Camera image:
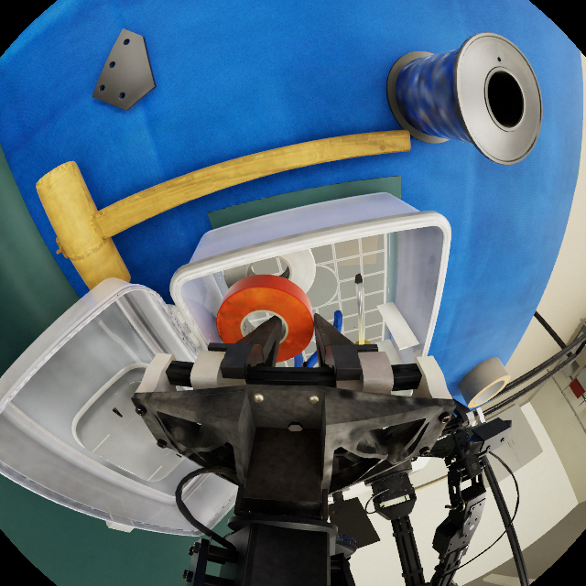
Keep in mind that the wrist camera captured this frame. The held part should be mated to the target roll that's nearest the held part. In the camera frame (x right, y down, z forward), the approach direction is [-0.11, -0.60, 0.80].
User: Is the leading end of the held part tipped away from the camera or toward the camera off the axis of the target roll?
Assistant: away
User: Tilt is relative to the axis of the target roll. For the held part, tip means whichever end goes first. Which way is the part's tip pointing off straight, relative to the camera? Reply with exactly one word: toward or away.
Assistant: away
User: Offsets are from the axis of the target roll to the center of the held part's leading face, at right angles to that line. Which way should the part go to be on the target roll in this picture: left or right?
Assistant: right
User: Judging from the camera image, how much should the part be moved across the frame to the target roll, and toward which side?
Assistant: 5 mm toward the right
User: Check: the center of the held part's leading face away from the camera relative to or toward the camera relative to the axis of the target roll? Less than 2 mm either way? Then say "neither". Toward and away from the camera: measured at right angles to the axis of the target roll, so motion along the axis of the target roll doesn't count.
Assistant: away
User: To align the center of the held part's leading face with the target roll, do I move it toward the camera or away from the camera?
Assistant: toward
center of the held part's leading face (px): (266, 314)
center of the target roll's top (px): (269, 274)
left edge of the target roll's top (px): (223, 276)
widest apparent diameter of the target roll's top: 93 px
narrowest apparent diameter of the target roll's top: 77 px
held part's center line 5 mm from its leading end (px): (265, 318)
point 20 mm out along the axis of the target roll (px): (270, 289)
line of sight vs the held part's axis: 37 degrees
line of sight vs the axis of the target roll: 33 degrees
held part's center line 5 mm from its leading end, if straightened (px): (266, 319)
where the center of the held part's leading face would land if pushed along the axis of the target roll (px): (265, 301)
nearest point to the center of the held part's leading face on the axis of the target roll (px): (270, 287)
